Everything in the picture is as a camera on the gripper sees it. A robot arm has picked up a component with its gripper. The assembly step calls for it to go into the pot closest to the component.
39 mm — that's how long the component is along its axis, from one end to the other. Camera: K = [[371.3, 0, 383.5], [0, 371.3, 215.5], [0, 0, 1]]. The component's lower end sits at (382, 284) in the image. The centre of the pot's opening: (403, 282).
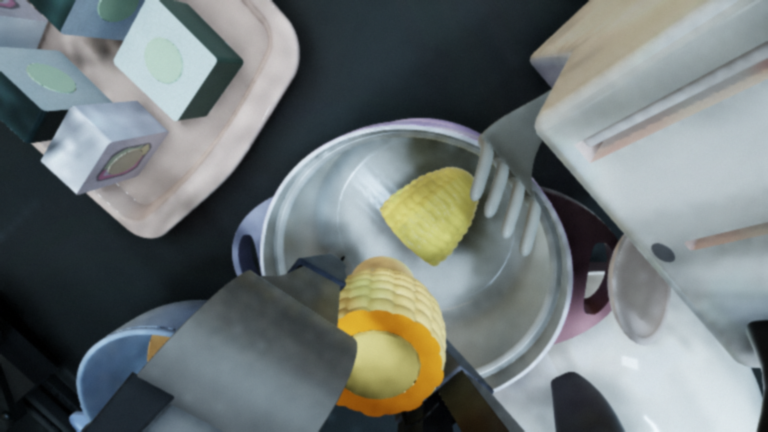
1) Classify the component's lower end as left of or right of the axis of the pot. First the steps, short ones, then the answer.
Leading end at (382, 284), pot at (403, 282)
Gap along the axis ≈ 7.6 mm
Pushed straight in, it lands at (386, 273)
Its miss has a component of 19.3 px left
Scale that way ≈ 2.76 px/mm
Offset = 19.3 / 2.76 = 7.0 mm
Answer: left
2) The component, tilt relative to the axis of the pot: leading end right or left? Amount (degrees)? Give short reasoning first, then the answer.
Leading end at (382, 284)
30 mm back along its center line: (378, 344)
If it were straight, that would be at (361, 341)
The difference has a component of 17.2 px right
At about 3.72 px/mm, that's 17.2 / 3.72 = 4.6 mm
Its tail end leans asin(4.6 / 30) = 9° that way, so its leading end points left
Answer: left, 9 degrees
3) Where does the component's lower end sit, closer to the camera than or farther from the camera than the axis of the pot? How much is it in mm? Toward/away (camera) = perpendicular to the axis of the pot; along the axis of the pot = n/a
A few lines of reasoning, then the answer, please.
Leading end at (382, 284), pot at (403, 282)
Gap along the axis ≈ 7.6 mm
Pushed straight in, it lands at (386, 273)
Its miss has a component of 3.0 px closer to the camera
Scale that way ≈ 2.38 px/mm
Offset = 3.0 / 2.38 = 1.3 mm
Answer: closer, 1.3 mm
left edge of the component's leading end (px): (350, 276)
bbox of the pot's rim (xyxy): [263, 130, 567, 399]
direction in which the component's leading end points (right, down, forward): [0.03, -0.37, 0.93]
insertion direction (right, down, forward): [0.19, -0.35, 0.92]
